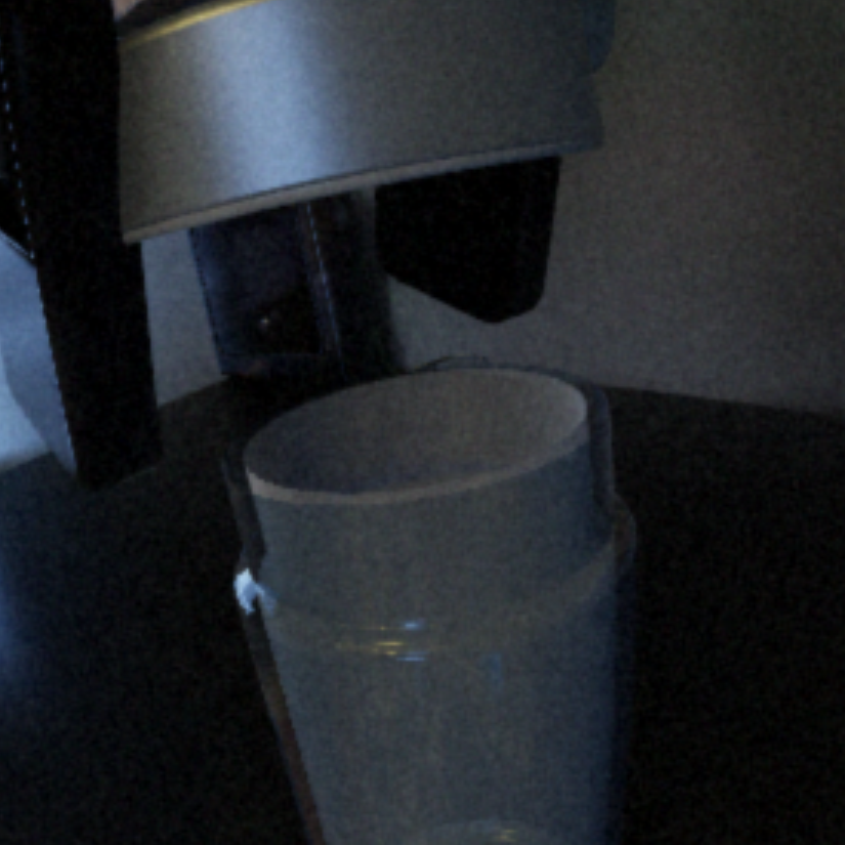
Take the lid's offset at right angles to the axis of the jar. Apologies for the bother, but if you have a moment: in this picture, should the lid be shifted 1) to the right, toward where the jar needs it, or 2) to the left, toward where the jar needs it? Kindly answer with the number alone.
1
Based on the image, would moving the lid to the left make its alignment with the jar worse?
Yes
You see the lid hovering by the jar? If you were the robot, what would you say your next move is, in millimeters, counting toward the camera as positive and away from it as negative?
-7.3 mm
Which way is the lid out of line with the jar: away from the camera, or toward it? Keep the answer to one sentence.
It is out of line toward the camera.
